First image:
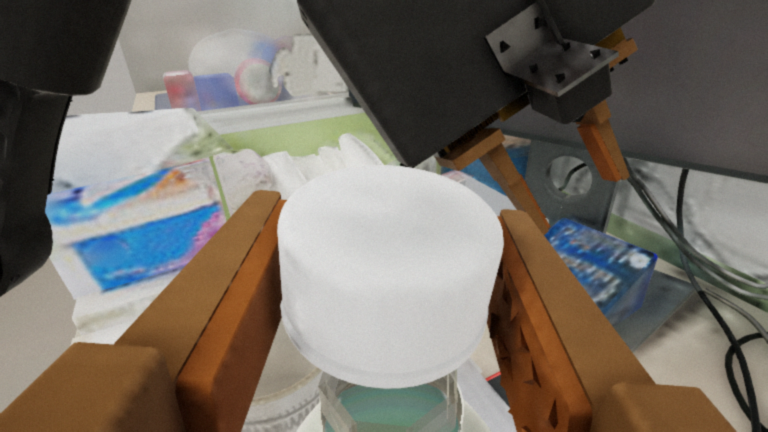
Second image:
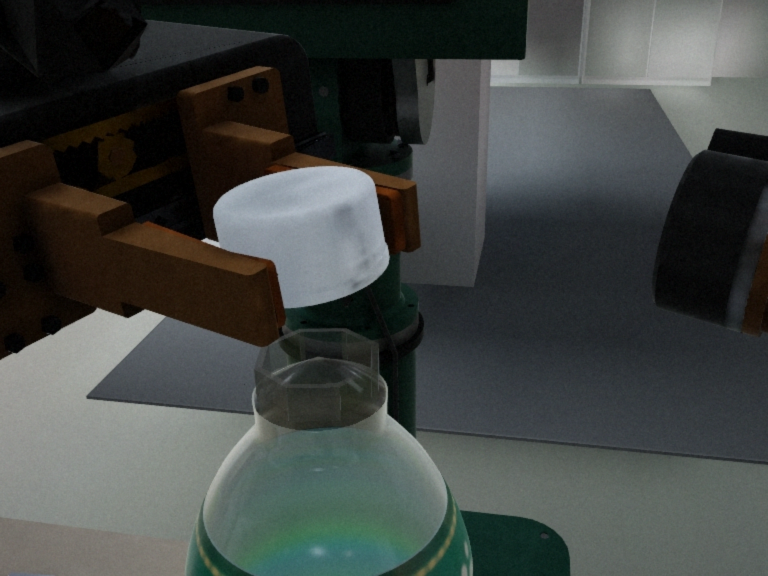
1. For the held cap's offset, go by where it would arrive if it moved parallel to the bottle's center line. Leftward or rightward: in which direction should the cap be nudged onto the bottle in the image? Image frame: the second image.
Rightward

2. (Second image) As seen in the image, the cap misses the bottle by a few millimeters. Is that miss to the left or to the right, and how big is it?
To the left, 1 mm

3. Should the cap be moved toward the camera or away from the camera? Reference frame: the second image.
toward the camera

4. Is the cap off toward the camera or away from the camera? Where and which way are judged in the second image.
away from the camera

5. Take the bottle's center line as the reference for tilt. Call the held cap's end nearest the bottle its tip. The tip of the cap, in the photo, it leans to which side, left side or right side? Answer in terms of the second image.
right

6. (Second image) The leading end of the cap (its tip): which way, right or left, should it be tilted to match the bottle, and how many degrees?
Left, 7°
